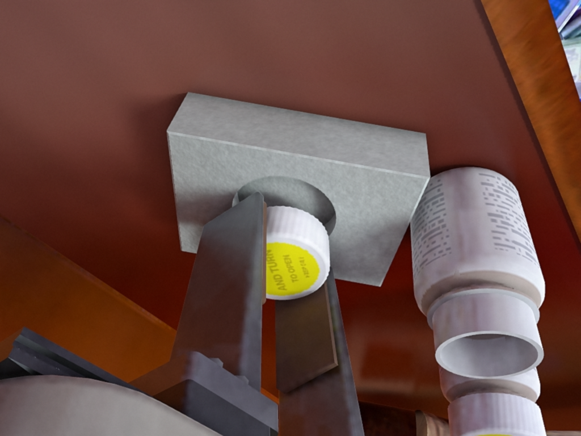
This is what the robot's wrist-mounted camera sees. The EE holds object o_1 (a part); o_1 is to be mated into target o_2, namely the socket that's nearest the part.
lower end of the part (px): [281, 241]
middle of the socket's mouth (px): [283, 215]
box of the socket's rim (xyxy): [232, 175, 335, 249]
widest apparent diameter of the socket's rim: 105 px
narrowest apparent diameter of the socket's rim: 71 px
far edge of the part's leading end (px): [275, 272]
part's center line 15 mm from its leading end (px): [279, 270]
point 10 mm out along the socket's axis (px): [279, 235]
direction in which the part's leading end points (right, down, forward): [0.04, -0.67, 0.74]
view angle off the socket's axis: 47°
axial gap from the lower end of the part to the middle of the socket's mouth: 3.2 mm
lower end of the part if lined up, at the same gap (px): [282, 221]
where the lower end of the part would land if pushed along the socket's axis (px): [282, 235]
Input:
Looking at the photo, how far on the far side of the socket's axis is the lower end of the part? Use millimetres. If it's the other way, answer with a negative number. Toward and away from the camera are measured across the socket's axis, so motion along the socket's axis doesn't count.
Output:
11.7
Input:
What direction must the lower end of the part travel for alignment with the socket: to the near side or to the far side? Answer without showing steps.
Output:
near side
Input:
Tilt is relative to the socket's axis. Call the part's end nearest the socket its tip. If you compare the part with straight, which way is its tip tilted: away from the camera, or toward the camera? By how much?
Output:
Away from the camera, 5 degrees
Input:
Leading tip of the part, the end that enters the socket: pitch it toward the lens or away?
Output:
Toward the lens
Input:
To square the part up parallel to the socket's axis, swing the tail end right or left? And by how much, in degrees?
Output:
left, 5°
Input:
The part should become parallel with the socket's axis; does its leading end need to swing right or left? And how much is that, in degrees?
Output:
right, 5°
